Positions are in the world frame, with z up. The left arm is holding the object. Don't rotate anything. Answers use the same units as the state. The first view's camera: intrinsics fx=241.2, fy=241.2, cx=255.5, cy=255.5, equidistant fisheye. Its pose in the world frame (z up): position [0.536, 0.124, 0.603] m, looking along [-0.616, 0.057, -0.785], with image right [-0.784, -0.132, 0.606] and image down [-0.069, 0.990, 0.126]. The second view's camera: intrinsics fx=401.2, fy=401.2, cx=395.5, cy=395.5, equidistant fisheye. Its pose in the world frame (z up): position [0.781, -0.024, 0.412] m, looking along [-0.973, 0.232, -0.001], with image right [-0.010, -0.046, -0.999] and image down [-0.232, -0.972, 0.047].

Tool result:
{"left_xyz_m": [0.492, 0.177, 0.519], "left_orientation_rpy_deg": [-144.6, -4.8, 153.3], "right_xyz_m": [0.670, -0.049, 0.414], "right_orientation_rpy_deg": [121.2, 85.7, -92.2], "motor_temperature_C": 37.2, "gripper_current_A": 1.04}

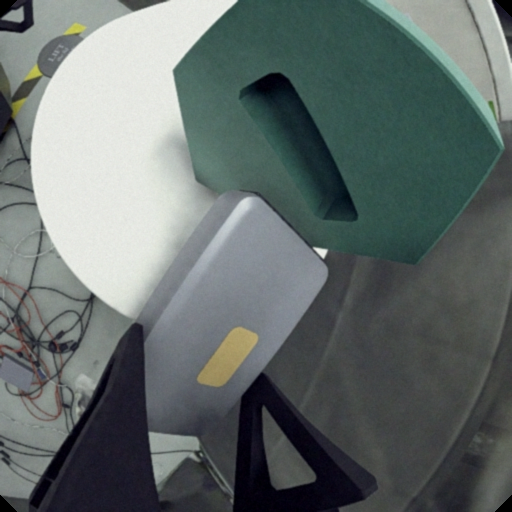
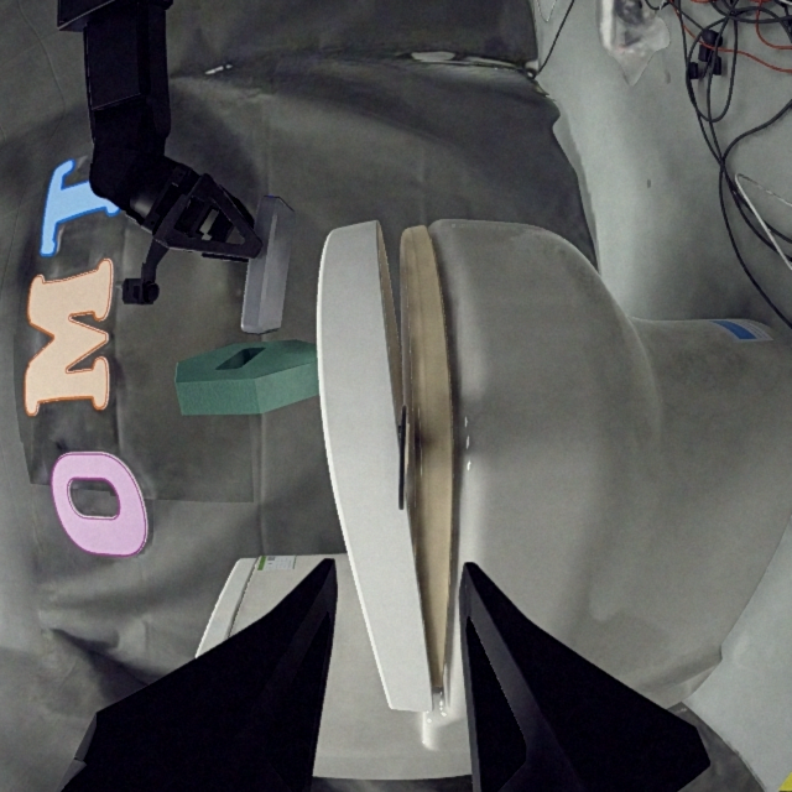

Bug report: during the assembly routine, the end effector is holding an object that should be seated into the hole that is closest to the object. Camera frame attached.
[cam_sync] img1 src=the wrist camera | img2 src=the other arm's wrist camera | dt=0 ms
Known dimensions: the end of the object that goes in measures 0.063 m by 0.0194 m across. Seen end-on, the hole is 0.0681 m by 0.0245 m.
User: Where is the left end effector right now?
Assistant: [0.492, 0.177, 0.519]
